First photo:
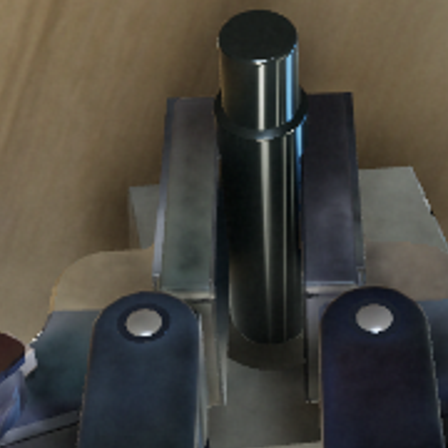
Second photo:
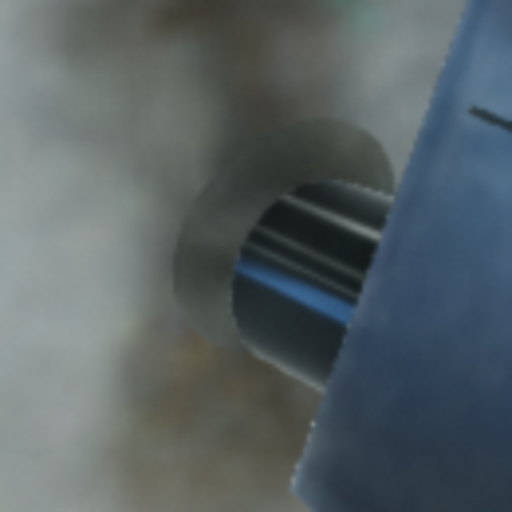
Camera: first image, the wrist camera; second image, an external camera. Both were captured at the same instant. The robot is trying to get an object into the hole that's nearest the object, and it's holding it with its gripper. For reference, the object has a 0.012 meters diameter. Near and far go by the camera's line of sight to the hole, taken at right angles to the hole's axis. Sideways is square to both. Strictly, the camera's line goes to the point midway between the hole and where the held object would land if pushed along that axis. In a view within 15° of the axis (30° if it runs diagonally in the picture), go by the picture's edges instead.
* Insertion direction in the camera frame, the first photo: [-0.04, 0.83, 0.56]
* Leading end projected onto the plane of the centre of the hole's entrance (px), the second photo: x=279, y=248
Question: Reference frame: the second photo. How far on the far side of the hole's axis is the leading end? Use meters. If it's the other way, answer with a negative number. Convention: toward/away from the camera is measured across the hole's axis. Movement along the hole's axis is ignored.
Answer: -0.0001
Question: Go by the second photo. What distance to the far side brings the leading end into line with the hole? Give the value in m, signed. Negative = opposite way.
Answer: 0.0001
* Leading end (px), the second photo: x=304, y=273
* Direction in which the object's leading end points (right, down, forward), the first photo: [0.04, 0.68, 0.73]
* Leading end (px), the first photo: x=271, y=312
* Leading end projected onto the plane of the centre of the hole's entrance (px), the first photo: x=270, y=329
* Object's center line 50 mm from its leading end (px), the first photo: x=259, y=72
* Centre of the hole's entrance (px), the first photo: x=267, y=331
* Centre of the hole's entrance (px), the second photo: x=285, y=242
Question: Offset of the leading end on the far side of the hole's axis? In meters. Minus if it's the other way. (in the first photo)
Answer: 0.0004
